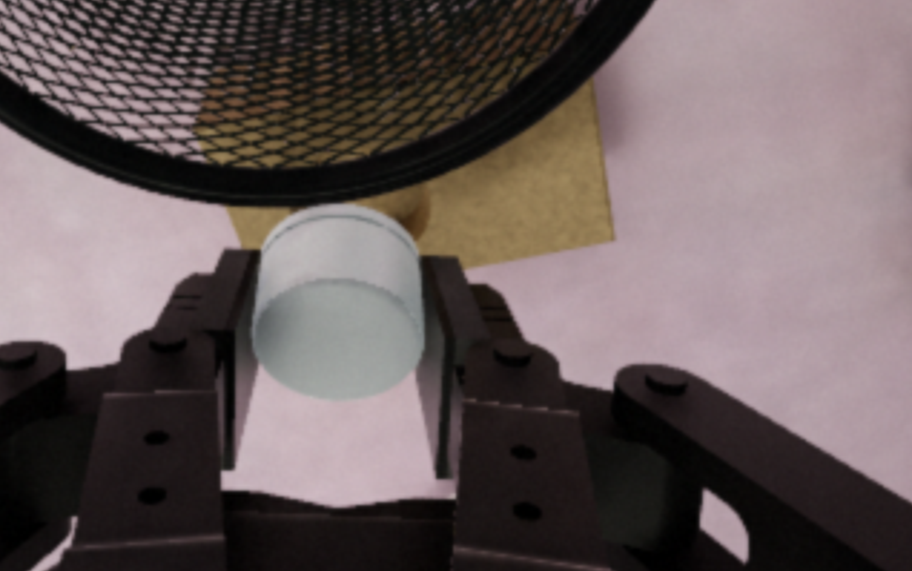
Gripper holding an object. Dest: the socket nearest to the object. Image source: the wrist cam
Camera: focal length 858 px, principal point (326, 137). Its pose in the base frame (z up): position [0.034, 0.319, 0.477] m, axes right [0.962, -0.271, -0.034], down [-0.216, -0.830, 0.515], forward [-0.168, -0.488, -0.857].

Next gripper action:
Tilt the object's tail end 2.1° to the near side, pivoting on its leading end. Shift the object 0.4 cm right and 0.6 cm to the far side. Then slide it straight in.

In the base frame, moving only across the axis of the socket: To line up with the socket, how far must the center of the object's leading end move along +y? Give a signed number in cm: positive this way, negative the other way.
-0.7

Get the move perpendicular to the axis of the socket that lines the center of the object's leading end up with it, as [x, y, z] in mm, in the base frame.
[2.1, -6.7, 0.0]

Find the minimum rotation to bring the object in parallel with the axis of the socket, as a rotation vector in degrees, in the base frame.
[-2, 1, 0]

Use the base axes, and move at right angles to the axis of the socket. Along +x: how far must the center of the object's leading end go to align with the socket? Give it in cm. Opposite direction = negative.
0.2
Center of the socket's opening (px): (360, 208)
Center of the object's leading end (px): (339, 267)
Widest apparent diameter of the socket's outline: 141 px
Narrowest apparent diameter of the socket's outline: 115 px
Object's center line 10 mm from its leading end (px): (338, 305)
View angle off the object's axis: 41.7°
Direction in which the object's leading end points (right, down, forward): [0.03, -0.55, 0.84]
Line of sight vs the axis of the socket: 35.7°
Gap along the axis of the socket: 2.7 cm
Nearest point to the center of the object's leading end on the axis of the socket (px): (360, 291)
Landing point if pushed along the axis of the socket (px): (342, 185)
